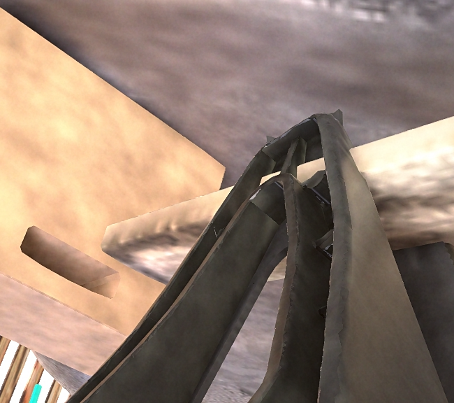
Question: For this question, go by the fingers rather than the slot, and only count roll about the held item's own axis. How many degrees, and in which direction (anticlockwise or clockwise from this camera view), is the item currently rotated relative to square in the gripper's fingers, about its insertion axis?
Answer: 8°, anticlockwise
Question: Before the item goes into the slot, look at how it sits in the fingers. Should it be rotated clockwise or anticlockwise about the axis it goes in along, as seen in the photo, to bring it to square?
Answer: It should be rotated clockwise.
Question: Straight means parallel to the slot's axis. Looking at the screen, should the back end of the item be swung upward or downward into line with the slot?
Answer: upward
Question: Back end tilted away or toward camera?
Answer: toward
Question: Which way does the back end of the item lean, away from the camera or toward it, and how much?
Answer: Toward the camera, 4 degrees.
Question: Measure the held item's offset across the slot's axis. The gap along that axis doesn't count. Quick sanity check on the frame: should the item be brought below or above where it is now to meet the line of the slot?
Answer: Above
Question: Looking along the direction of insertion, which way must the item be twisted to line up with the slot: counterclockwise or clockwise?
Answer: clockwise
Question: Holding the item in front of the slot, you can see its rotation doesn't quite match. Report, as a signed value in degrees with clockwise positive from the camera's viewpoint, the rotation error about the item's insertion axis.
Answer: -3 degrees
